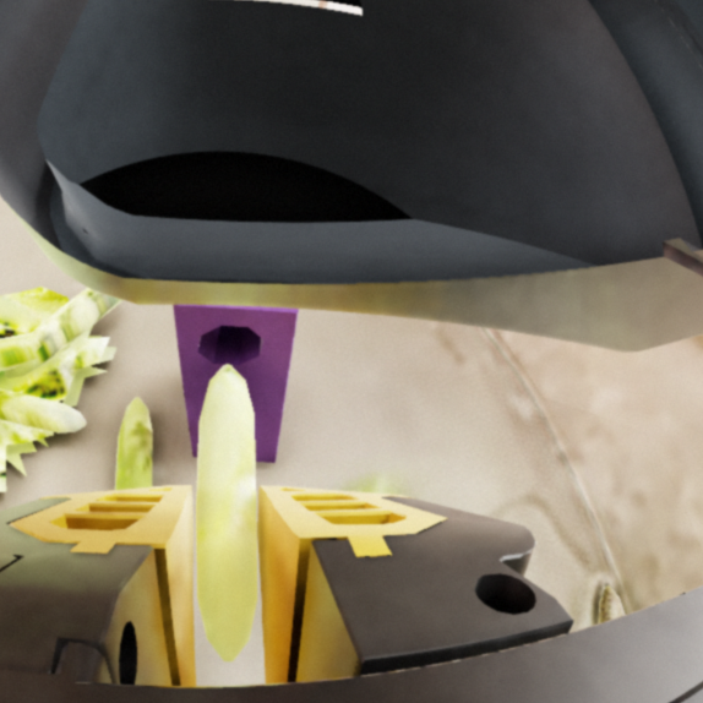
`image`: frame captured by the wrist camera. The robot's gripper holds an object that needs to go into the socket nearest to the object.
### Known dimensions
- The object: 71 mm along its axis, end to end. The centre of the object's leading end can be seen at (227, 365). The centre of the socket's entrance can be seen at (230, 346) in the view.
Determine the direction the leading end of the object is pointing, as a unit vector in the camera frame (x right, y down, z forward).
[-0.03, -0.95, 0.30]

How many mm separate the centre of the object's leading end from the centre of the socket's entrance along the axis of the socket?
7.1 mm

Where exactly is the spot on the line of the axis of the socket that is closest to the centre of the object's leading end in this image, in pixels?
(227, 365)

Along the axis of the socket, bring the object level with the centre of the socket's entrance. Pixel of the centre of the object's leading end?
(230, 346)

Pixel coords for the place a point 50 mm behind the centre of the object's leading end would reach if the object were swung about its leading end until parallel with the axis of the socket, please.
(204, 557)

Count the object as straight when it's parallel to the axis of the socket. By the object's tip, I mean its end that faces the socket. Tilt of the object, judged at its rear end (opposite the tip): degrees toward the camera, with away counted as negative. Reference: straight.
-14.0°

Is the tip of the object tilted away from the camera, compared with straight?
No

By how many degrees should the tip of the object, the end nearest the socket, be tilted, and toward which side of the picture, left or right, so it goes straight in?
5.9° to the right

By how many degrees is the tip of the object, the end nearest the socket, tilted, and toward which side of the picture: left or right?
5.9° to the left
